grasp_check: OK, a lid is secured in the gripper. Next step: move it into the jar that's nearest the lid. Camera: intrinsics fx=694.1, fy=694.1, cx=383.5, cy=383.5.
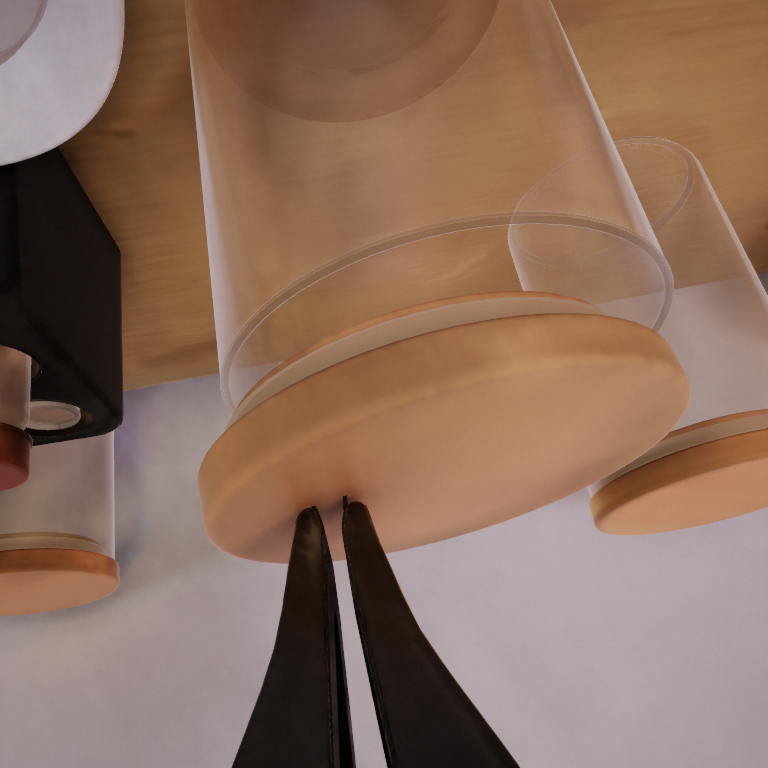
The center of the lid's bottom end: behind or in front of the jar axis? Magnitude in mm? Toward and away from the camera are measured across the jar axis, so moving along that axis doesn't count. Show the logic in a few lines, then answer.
Leading end at (426, 404), jar at (447, 367)
Gap along the axis ≈ 5.6 mm
Pushed straight in, it lands at (421, 383)
Its miss has a component of 9.2 px away from the viewer
Scale that way ≈ 1.88 px/mm
Offset = 9.2 / 1.88 = 4.9 mm
Final answer: 4.9 mm behind

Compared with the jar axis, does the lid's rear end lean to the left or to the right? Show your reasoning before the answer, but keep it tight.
Leading end at (426, 404)
20 mm back along its center line: (450, 486)
If it were straight, that would be at (446, 487)
The difference has a component of 5.0 px to the right
At about 4.63 px/mm, that's 5.0 / 4.63 = 1.1 mm
Its rear end leans asin(1.1 / 20) = 3° that way, so its leading end points to the left
Final answer: right

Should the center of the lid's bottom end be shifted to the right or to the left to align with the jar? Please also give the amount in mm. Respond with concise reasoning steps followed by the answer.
Leading end at (426, 404), jar at (447, 367)
Gap along the axis ≈ 5.6 mm
Pushed straight in, it lands at (421, 383)
Its miss has a component of 29.1 px to the left
Scale that way ≈ 4.39 px/mm
Offset = 29.1 / 4.39 = 6.6 mm
Final answer: 6.6 mm right

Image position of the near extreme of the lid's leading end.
(397, 305)

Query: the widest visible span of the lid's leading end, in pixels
404

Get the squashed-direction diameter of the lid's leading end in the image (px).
163

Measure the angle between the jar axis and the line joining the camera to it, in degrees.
64

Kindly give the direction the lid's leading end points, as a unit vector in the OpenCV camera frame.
[-0.23, -0.87, 0.44]

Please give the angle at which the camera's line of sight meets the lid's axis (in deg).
67

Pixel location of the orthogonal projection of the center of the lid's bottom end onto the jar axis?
(453, 389)
